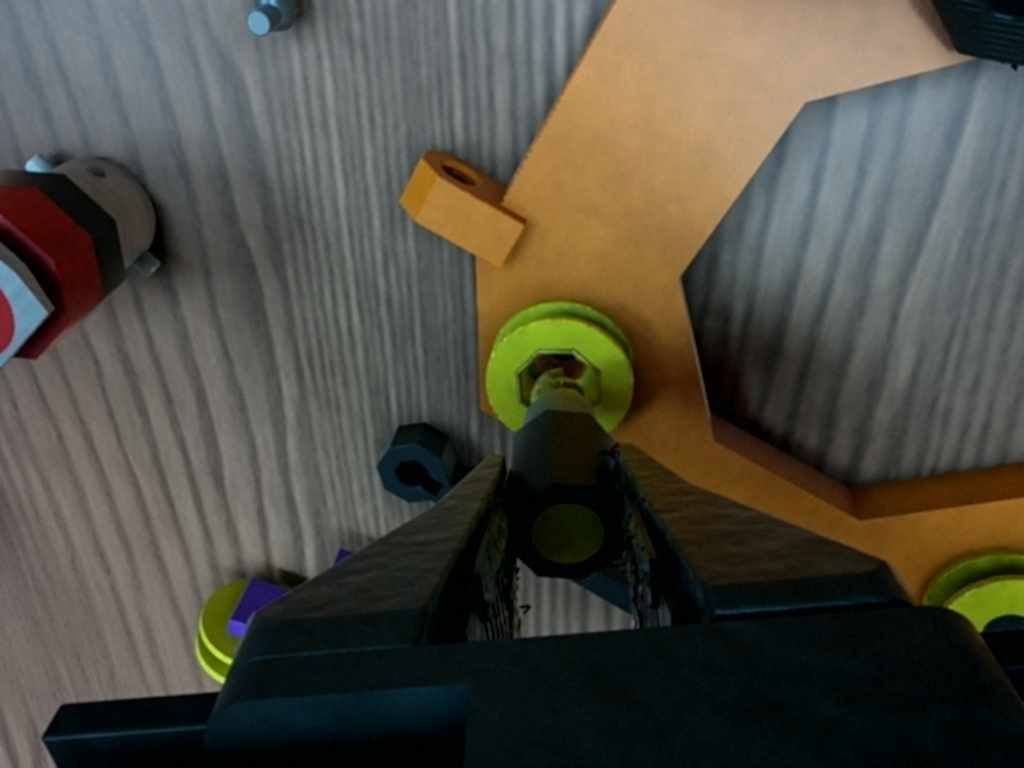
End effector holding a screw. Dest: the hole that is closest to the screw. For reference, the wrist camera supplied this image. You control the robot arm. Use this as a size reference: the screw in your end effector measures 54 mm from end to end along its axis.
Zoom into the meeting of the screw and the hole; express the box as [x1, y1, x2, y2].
[450, 340, 650, 540]
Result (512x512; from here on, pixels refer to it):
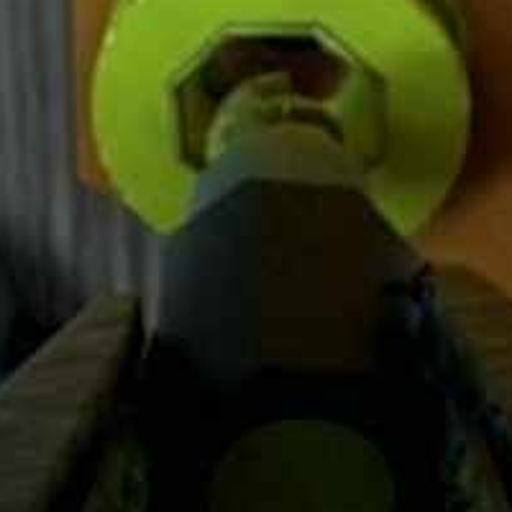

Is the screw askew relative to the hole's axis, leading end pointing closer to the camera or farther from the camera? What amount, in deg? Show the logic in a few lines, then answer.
If it were straight, the screw would be seen about 31° from end-on
It's seen about 28° from end-on
Its back end leans 31 - 28 = 3° closer to the camera, so its leading end points farther from the camera
So: farther, 3°

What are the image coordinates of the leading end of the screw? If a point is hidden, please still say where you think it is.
[275, 128]

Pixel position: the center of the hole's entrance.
[278, 121]

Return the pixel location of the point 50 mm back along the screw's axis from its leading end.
[299, 465]

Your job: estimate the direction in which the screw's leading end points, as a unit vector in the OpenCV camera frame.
[0.01, -0.46, 0.89]

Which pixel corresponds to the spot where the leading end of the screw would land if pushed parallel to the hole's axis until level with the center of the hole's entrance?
[276, 121]

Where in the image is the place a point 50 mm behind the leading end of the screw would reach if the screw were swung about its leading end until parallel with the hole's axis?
[218, 488]
